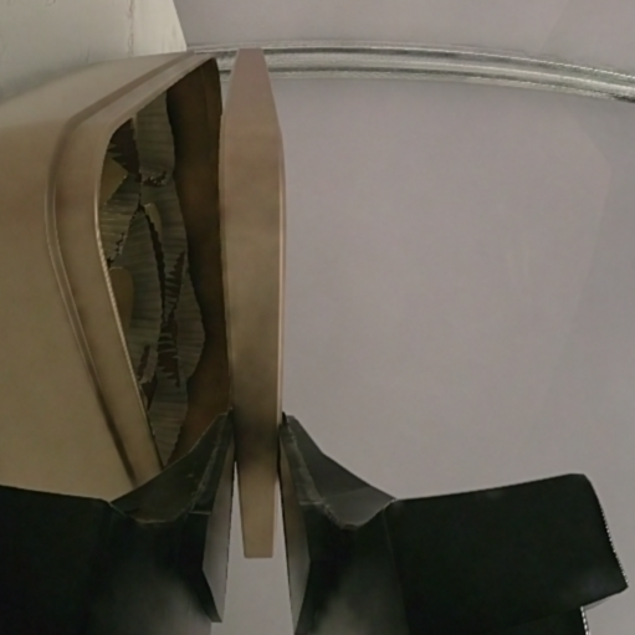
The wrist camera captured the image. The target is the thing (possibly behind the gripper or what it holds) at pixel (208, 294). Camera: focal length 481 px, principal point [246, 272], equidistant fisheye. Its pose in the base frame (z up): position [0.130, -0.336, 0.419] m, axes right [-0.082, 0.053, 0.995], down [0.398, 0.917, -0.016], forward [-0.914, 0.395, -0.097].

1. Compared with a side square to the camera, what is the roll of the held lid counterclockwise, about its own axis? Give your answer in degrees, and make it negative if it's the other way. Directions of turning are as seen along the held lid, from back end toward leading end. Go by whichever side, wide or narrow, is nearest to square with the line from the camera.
34

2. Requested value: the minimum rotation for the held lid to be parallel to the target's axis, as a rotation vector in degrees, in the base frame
[2, 4, 0]

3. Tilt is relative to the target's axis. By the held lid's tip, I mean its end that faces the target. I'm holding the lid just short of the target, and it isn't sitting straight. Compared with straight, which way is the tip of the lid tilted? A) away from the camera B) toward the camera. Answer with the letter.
B

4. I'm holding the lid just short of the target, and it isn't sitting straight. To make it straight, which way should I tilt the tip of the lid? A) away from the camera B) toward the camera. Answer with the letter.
A

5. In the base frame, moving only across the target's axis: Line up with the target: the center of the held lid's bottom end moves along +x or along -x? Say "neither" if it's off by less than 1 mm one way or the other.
+x

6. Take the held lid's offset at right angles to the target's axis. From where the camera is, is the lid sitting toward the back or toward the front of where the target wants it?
back

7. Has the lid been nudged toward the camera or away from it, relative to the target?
Away from it

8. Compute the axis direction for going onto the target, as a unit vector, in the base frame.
[0.00, 0.00, -1.00]

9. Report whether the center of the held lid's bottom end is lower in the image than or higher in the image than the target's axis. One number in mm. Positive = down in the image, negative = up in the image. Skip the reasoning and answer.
-4.5

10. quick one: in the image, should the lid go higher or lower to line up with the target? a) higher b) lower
b

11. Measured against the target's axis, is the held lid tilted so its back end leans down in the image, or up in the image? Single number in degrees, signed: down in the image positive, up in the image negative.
0
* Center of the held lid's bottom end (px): [240, 283]
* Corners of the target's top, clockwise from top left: [76, 148], [217, 47], [241, 330], [206, 593]
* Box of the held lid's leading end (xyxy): [213, 41, 247, 577]
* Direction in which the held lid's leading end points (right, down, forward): [-1.00, 0.02, 0.02]
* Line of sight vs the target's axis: 80°
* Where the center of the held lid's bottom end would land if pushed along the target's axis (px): [212, 284]
